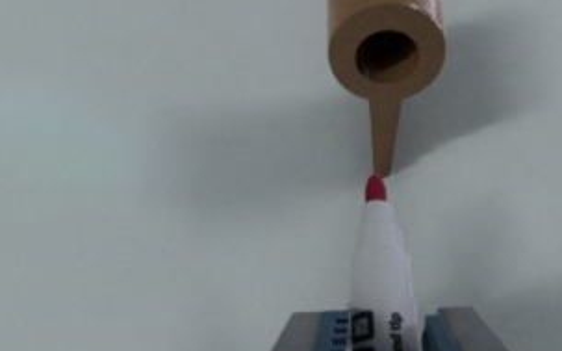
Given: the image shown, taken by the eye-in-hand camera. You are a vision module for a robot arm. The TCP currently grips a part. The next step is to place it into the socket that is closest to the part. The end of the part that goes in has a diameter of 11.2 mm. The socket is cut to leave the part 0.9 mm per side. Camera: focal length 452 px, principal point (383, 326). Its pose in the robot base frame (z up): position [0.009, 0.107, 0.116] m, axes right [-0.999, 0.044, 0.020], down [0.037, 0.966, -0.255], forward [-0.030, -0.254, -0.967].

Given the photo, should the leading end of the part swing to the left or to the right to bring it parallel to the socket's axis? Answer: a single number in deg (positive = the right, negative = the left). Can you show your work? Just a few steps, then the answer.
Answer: Leading end at (374, 175)
30 mm back along its center line: (381, 322)
If it were straight, that would be at (381, 325)
The difference has a component of 0.8 px to the right
At about 5.71 px/mm, that's 0.8 / 5.71 = 0.1 mm
Its back end leans asin(0.1 / 30) = 0° that way
So: 0
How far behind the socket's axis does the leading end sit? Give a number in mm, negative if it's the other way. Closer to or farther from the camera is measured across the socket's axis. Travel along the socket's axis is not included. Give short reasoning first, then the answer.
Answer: Leading end at (374, 175), socket at (387, 58)
Gap along the axis ≈ 24.4 mm
Pushed straight in, it lands at (370, 71)
Its miss has a component of 11.5 px away from the viewer
Scale that way ≈ 3.99 px/mm
Offset = 11.5 / 3.99 = 2.9 mm
So: +2.9
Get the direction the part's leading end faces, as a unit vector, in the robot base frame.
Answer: [0.00, -1.00, -0.05]
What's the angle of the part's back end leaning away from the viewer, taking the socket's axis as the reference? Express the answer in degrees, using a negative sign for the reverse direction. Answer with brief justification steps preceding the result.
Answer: If it were straight, the part would be seen about 57° from end-on
It's seen about 54° from end-on
Its back end leans 57 - 54 = 3° toward the viewer, so its leading end points away from the viewer
So: -3
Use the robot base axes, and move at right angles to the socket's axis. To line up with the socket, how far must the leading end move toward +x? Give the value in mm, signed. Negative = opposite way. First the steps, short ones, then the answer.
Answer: Move to the right ≈ 3.6 mm, along [-1.00, 0.00, 0.05]
Move away from the viewer ≈ -2.9 mm, along [-0.05, 0.00, -1.00]
x: 3.6 × -1.0 + -2.9 × -0.05 = -3.5 mm
So: -3.5
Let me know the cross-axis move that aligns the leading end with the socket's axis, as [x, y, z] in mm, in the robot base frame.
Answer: [-3.4, 0.0, 3.0]
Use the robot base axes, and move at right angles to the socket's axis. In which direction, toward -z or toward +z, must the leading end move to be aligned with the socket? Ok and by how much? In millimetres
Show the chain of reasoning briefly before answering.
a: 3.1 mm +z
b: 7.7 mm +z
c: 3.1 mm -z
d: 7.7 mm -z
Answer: Move to the right ≈ 3.6 mm, along [-1.00, 0.00, 0.05]
Move away from the viewer ≈ -2.9 mm, along [-0.05, 0.00, -1.00]
z: 3.6 × 0.05 + -2.9 × -1.0 = 3.1 mm
So: a
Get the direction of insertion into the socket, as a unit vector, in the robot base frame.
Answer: [0.00, -1.00, 0.00]
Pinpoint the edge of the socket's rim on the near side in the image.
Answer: (386, 30)
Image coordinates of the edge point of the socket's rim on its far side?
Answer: (387, 83)
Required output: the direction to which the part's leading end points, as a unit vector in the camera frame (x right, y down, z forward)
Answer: [-0.05, -0.95, 0.30]
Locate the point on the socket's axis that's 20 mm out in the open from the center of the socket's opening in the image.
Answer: (392, 144)
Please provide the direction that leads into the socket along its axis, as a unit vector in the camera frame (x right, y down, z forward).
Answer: [-0.04, -0.97, 0.25]
